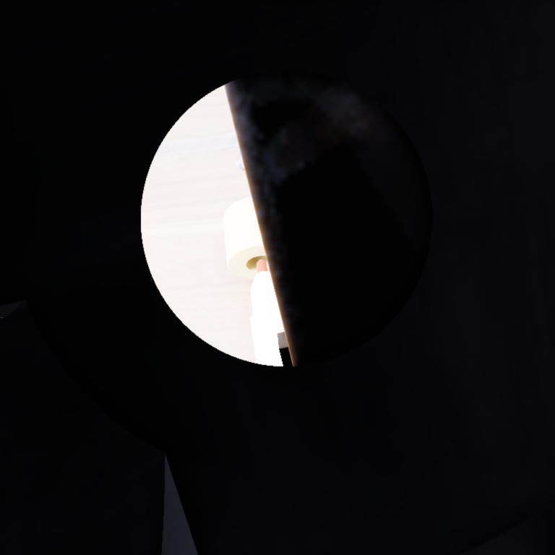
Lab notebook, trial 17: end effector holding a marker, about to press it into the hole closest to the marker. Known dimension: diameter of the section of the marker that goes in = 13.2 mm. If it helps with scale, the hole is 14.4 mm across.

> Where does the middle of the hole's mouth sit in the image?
(261, 263)

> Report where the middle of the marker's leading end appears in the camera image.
(260, 259)

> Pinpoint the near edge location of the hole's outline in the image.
(260, 255)

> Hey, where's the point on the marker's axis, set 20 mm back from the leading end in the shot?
(267, 299)

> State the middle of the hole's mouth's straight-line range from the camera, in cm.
14.8 cm

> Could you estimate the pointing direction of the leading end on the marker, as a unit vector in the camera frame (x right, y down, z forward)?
[-0.17, -0.86, 0.47]

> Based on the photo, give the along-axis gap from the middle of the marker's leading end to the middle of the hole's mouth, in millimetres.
3

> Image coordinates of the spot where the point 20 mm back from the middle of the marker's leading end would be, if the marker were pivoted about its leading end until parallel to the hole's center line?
(266, 300)

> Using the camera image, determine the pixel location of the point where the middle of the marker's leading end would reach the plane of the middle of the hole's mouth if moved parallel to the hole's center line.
(259, 253)

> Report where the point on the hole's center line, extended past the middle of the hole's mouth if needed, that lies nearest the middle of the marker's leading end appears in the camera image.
(262, 269)

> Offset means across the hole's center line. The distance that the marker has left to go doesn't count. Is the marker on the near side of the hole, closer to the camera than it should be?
Yes

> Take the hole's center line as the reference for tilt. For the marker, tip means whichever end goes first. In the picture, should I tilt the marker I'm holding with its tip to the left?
No

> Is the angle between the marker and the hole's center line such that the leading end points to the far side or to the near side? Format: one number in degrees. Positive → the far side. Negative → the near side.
1
